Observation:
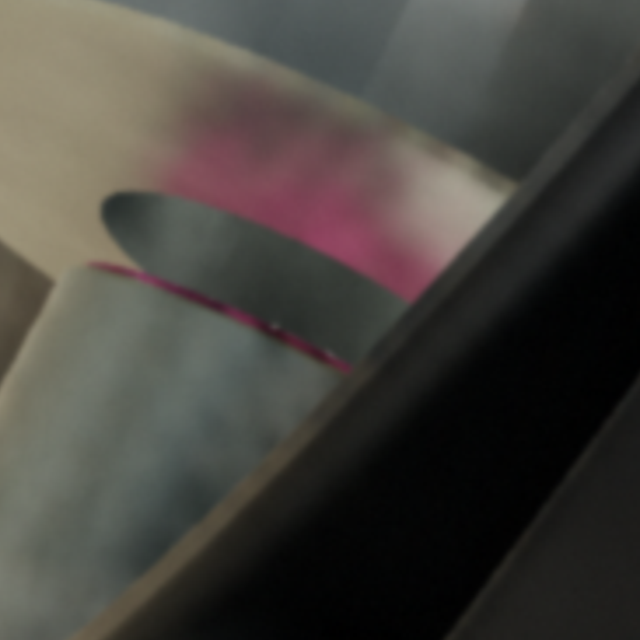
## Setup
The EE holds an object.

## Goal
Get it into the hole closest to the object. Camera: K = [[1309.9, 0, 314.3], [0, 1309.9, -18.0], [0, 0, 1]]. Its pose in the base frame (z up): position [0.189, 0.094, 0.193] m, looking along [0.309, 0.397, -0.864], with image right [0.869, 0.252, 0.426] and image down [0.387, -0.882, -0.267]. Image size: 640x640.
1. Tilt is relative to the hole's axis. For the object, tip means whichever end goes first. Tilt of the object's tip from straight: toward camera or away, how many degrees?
Toward, 5°

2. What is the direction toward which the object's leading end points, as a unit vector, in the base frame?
[0.16, 0.98, 0.07]

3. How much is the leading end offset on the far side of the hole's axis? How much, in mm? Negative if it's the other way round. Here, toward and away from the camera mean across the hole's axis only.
-0.3

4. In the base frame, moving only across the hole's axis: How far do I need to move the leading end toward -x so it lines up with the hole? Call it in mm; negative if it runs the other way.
-0.3

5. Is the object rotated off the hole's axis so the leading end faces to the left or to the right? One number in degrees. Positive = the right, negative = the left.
-2

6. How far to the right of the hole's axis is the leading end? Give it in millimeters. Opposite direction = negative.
-0.2

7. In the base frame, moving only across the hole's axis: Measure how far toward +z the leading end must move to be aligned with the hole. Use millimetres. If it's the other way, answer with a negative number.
-0.2

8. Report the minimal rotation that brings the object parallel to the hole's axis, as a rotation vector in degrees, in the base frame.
[-4, 1, -3]

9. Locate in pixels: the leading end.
(273,362)

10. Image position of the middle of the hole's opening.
(299,316)

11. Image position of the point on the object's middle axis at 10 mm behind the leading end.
(226,464)

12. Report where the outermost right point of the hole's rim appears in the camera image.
(506,424)

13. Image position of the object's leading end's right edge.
(482,464)

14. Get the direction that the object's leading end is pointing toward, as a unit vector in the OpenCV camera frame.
[0.42, -0.82, 0.38]

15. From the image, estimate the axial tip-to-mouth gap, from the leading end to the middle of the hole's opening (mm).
5.1 mm

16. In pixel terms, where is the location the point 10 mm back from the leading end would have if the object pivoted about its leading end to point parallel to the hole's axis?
(224,462)

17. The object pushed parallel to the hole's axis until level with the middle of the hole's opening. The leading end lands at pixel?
(297,314)
